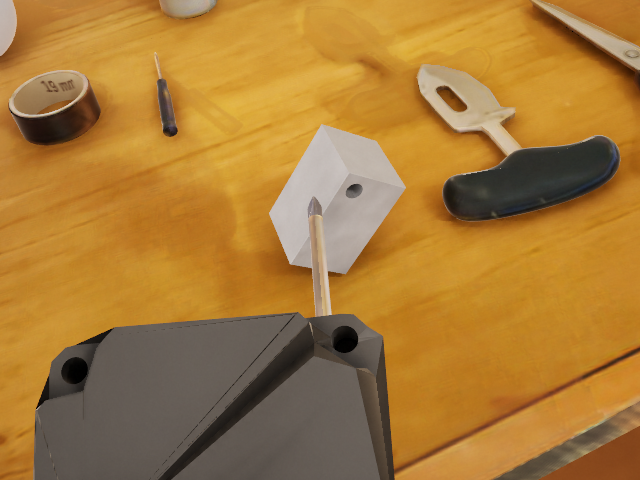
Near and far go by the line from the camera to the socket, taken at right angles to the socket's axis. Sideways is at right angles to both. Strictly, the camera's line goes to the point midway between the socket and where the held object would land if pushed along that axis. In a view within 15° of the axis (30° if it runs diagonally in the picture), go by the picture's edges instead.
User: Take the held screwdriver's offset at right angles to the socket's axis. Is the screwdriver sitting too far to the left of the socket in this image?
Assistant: Yes
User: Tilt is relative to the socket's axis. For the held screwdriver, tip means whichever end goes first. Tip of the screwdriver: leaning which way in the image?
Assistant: Right
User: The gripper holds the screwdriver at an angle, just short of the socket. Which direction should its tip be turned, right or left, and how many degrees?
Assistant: Left, 16 degrees
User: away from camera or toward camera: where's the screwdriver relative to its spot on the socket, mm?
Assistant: toward camera, 10.3 mm
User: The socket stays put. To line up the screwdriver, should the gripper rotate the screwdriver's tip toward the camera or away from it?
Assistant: Rotate the tip 4° away from the camera.
